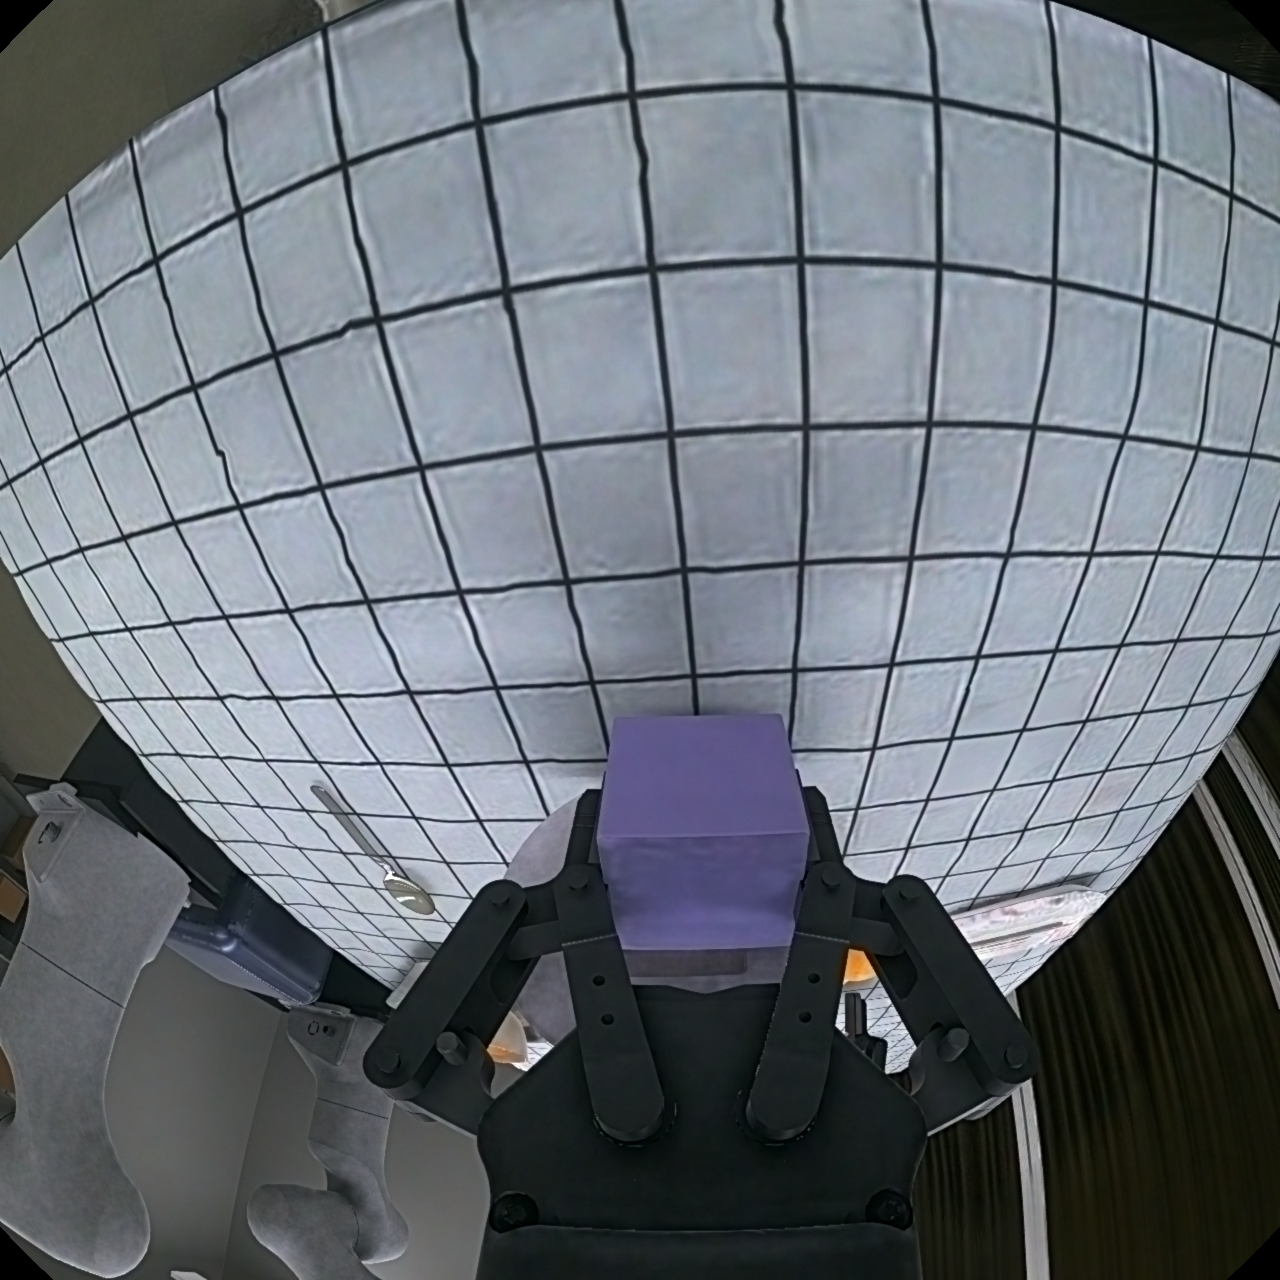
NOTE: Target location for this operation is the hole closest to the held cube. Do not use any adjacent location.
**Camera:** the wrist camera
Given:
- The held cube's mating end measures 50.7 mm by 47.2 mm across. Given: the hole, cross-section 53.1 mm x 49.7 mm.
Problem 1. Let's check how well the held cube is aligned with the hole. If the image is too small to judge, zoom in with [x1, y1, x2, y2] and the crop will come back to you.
[490, 650, 930, 1090]
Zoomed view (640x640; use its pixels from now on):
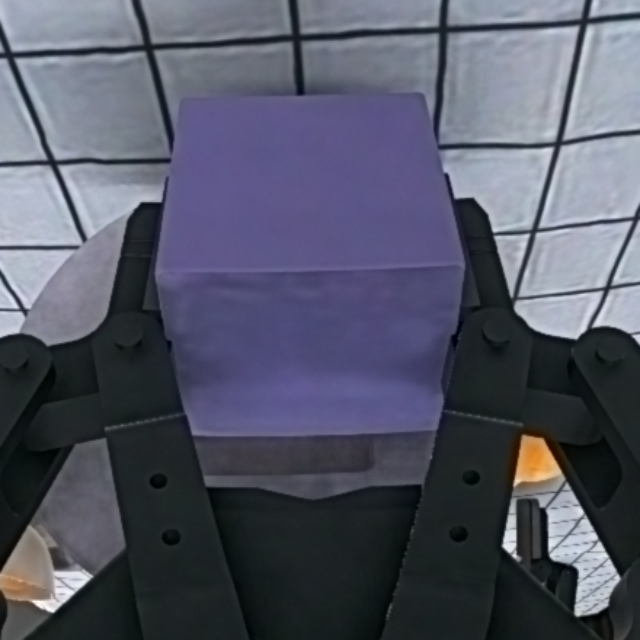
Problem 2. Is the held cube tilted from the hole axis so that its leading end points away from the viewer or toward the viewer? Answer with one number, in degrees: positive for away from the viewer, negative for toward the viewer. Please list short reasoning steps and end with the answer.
If it were straight, the held cube would be seen about 26° from end-on
It's seen about 38° from end-on
Its back end leans 38 - 26 = 12° away from the viewer, so its leading end points toward the viewer
Answer: -12
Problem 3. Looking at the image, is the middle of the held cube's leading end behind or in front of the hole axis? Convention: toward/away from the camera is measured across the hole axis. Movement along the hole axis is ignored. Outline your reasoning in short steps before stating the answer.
Leading end at (309, 346), hole at (250, 373)
Gap along the axis ≈ 12.3 mm
Pushed straight in, it lands at (311, 370)
Its miss has a component of 8.1 px toward the viewer
Scale that way ≈ 3.93 px/mm
Offset = 8.1 / 3.93 = 2.1 mm
Answer: In front
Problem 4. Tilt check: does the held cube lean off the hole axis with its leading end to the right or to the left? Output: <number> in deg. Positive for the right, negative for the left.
-5
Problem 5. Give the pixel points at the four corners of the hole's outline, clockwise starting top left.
(144, 283), (363, 274), (374, 471), (124, 474)
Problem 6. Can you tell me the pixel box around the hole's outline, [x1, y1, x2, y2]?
[124, 274, 374, 474]
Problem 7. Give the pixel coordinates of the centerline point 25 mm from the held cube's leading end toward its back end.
(311, 267)
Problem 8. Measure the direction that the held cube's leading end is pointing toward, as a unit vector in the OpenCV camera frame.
[0.06, 0.88, 0.47]
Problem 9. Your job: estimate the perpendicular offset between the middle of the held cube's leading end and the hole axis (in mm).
13.7
